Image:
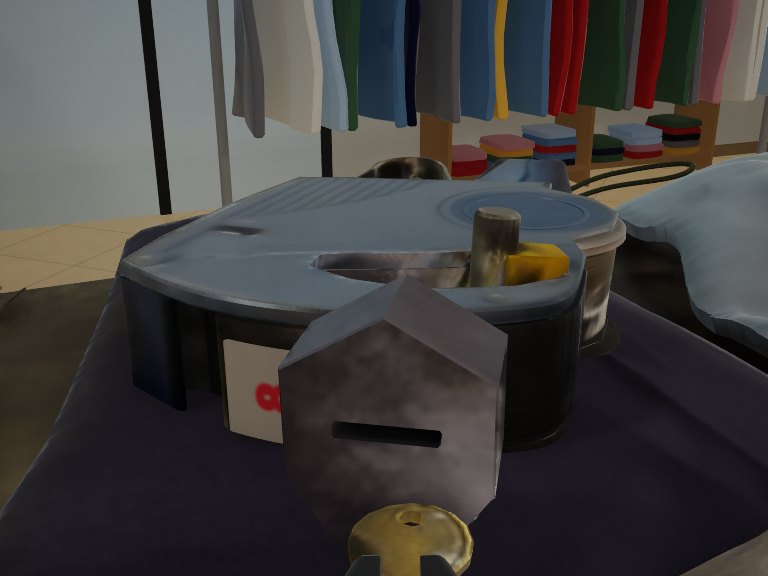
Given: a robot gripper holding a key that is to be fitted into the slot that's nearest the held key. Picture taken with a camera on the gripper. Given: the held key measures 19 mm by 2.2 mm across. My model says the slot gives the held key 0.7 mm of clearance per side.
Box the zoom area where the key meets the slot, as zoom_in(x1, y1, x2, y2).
zoom_in(240, 266, 550, 576)
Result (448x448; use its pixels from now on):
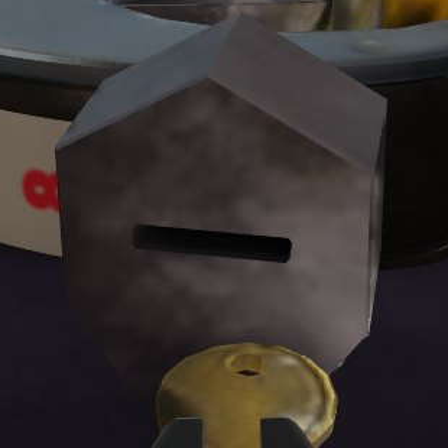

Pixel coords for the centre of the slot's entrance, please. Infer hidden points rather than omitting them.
(210,243)

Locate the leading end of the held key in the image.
(245,348)

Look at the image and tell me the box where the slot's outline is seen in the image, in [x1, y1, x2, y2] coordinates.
[131, 223, 292, 263]

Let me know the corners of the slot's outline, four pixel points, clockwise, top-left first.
(131,223), (292,238), (291,263), (132,248)

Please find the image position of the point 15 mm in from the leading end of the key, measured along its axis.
(242,440)

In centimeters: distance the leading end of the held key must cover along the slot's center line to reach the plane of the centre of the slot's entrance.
1.74 cm

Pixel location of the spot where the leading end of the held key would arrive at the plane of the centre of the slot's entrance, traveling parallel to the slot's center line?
(270,265)

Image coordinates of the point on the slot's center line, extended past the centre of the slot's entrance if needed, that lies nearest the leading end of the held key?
(179,323)

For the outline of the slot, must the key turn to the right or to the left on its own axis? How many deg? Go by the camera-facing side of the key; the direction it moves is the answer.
right, 1°

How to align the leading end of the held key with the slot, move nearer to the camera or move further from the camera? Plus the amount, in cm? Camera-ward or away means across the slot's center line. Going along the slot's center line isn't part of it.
nearer, 0.01 cm

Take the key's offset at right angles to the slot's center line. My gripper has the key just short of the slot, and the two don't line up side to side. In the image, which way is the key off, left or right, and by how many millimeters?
Right, 7.9 mm

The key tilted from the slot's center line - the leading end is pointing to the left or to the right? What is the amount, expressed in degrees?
left, 9°
